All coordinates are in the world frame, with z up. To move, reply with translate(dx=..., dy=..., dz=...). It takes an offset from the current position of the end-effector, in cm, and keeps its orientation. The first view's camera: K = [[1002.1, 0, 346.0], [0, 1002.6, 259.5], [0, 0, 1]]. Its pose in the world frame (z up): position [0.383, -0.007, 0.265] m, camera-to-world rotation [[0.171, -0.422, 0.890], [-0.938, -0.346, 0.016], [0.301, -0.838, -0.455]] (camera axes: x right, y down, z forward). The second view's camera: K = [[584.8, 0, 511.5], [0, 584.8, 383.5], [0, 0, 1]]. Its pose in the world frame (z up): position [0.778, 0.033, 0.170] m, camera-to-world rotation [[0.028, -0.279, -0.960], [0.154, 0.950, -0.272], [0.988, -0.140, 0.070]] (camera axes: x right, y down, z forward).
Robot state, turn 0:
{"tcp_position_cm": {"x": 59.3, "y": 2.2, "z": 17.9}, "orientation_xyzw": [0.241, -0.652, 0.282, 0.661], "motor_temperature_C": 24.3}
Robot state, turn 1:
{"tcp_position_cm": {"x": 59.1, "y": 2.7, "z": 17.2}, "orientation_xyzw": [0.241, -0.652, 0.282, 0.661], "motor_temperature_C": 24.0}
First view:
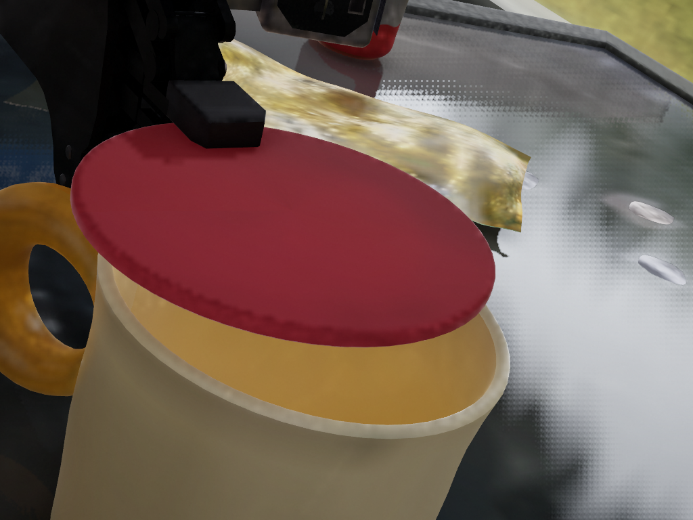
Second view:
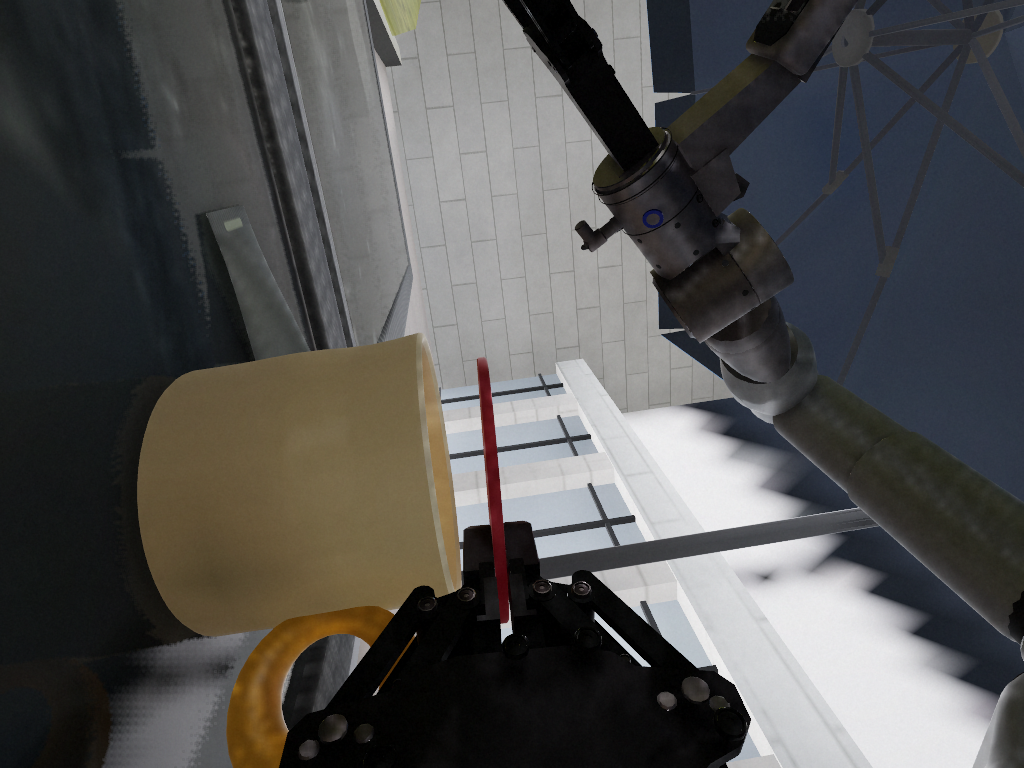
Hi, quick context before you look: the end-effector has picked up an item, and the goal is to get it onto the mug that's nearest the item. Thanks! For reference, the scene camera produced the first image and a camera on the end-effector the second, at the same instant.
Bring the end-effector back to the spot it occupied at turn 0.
translate(dx=0.2, dy=-0.5, dz=0.7)
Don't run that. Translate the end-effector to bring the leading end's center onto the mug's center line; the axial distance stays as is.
translate(dx=0.2, dy=-0.9, dz=0.0)
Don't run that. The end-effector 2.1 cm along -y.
translate(dx=0.0, dy=-2.1, dz=0.0)
